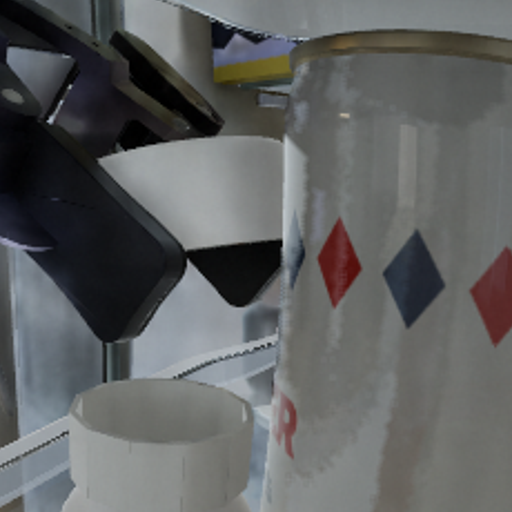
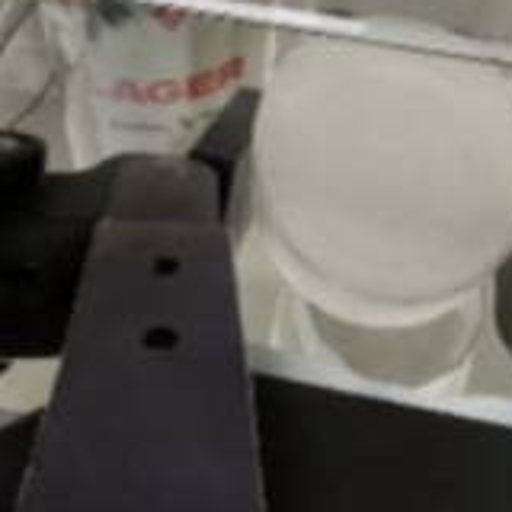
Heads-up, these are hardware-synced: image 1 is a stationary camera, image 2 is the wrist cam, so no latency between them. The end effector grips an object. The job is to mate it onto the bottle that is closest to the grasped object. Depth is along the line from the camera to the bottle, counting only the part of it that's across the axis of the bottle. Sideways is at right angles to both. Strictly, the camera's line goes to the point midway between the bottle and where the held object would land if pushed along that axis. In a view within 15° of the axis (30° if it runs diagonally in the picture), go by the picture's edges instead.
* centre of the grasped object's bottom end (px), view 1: (193,249)
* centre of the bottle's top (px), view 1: (162,406)
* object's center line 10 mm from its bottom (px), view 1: (184,200)
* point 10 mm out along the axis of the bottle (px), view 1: (163,359)
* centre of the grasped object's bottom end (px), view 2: (381,177)
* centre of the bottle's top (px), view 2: (395,274)
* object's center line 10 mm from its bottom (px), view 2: (389,158)
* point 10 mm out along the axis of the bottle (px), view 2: (405,251)
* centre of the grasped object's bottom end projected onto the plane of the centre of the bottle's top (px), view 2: (355,259)
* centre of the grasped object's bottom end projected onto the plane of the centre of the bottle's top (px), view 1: (188,396)
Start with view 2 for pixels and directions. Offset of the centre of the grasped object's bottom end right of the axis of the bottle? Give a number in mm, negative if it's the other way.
-8.4
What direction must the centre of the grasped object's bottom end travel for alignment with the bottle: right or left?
right
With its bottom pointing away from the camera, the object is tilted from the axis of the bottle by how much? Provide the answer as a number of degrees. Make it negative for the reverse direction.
+13
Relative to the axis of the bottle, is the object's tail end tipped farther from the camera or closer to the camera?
closer
